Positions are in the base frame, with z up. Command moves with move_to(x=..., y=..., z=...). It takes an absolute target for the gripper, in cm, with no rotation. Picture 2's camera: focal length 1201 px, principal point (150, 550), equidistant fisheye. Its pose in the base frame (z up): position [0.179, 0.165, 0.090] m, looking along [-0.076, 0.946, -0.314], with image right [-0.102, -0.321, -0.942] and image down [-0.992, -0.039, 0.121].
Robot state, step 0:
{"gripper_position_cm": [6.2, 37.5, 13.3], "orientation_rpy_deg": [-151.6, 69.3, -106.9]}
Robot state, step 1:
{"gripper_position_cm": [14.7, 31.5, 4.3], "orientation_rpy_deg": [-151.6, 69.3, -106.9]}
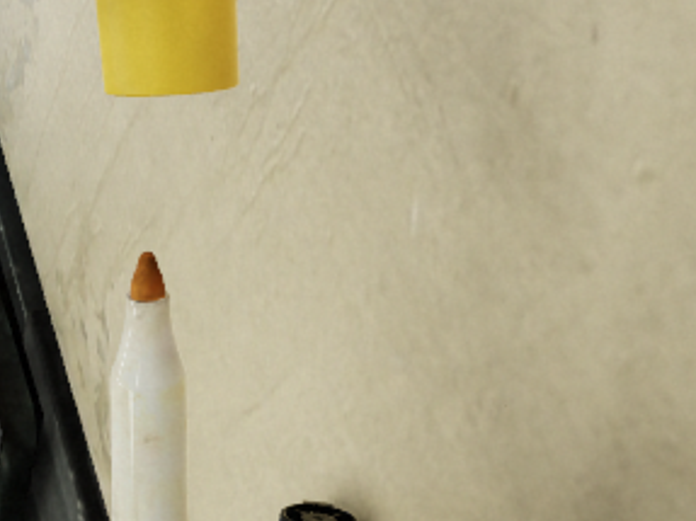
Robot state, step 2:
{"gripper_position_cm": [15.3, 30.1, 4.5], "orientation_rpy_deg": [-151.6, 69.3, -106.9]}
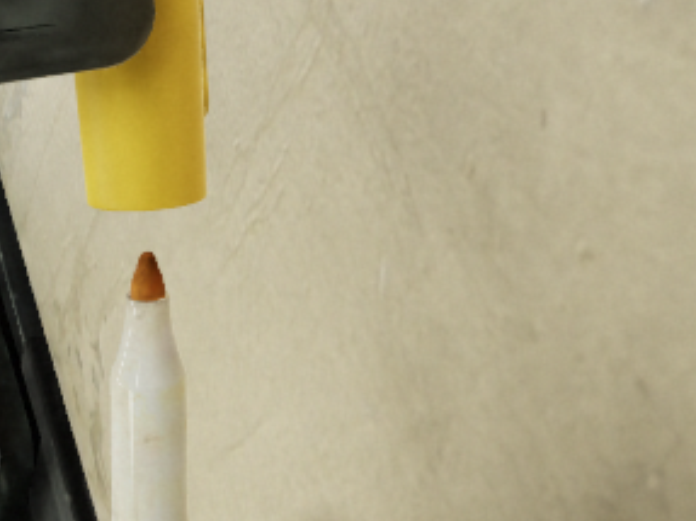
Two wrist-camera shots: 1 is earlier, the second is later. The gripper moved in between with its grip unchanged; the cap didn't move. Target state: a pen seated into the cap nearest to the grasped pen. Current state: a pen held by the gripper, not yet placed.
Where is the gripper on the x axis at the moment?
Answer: 15.3 cm
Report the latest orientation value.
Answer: [-151.6, 69.3, -106.9]
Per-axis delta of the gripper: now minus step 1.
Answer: [0.6, -1.4, 0.2]
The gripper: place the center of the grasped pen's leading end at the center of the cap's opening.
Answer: move_to(x=15.6, y=29.1, z=4.8)
